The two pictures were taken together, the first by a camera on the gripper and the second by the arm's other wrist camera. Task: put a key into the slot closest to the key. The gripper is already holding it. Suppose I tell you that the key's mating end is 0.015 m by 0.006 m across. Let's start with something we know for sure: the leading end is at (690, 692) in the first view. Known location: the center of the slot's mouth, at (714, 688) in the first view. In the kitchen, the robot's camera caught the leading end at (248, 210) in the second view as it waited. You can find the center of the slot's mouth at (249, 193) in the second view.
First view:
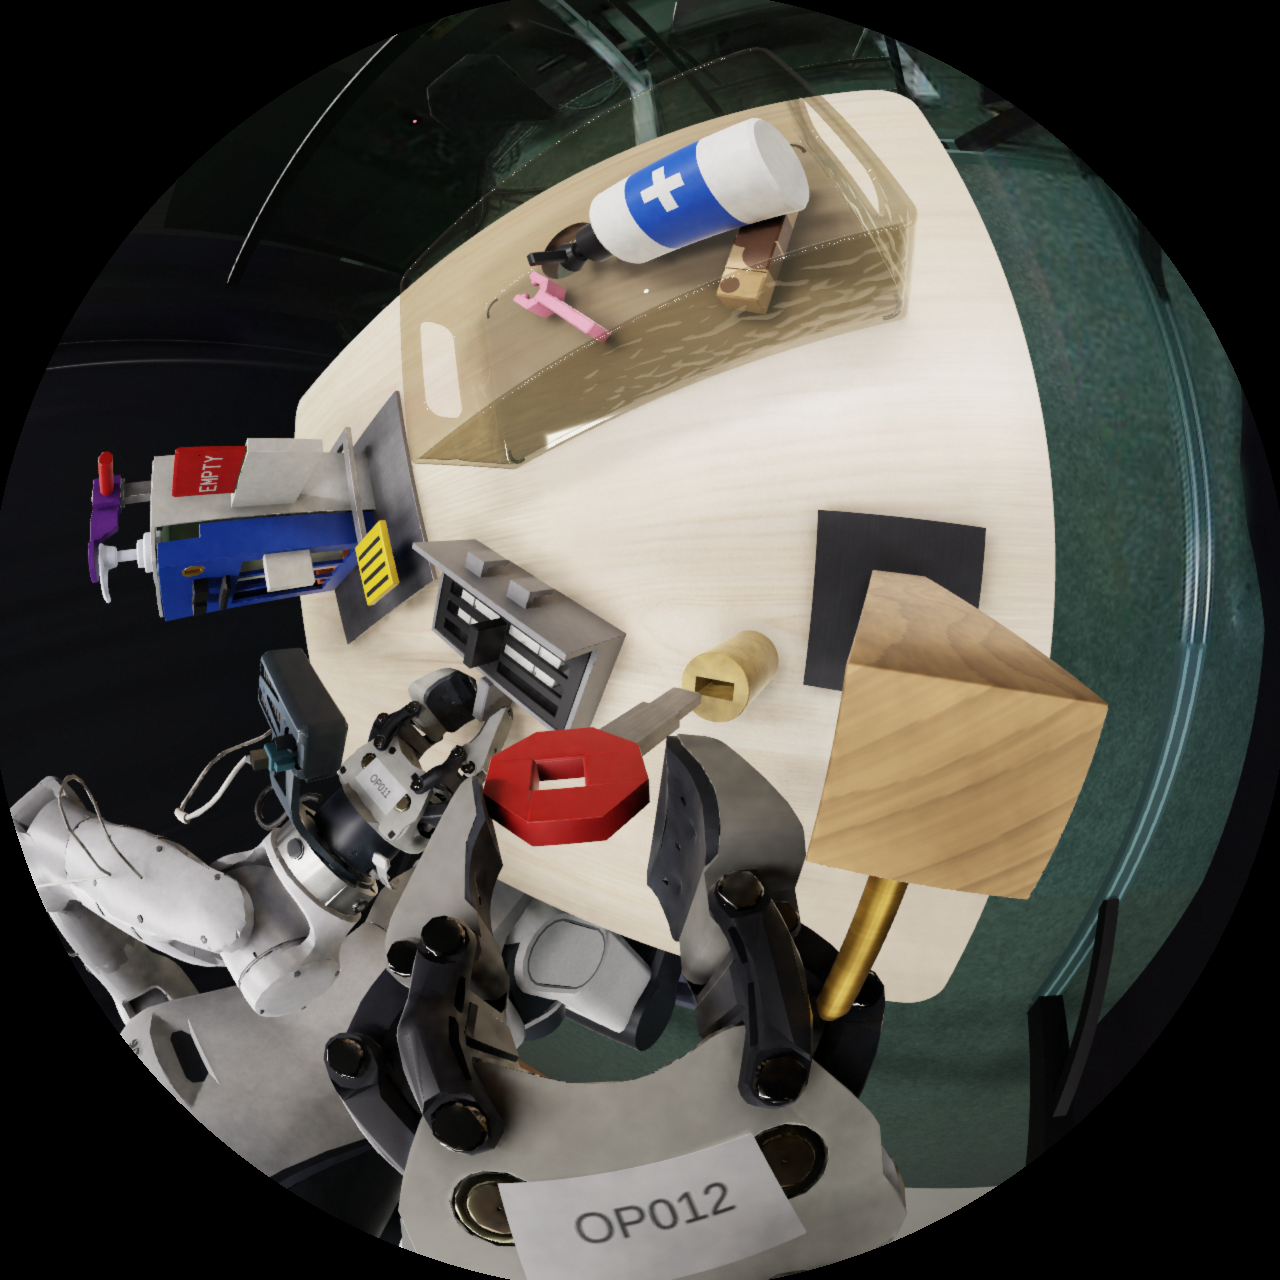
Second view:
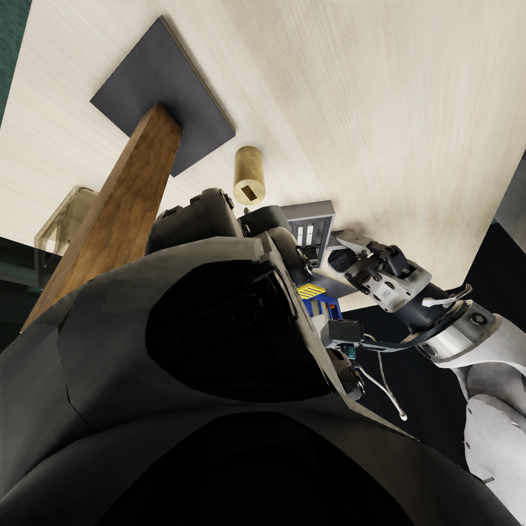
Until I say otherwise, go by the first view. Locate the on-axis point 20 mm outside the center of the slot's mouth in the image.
(694, 704)

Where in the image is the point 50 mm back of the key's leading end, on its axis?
(601, 755)

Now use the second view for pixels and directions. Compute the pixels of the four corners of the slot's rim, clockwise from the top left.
(240, 188), (247, 184), (257, 197), (250, 201)

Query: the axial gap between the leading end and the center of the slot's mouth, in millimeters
17.0 mm

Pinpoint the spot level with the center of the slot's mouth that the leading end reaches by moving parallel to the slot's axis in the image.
(248, 197)

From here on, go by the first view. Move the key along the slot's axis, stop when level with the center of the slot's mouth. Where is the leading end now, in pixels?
(707, 680)

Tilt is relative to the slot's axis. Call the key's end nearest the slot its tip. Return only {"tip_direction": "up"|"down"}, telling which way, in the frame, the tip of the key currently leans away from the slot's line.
{"tip_direction": "up"}

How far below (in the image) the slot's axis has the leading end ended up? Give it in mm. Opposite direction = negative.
-3.1

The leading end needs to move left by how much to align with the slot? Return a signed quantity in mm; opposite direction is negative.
-2.8

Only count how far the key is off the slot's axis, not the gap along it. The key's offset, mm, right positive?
-2.8 mm

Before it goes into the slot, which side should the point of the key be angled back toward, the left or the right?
It should be angled back toward the left.

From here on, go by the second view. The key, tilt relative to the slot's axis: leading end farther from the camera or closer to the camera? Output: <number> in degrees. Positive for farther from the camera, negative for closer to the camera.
-2
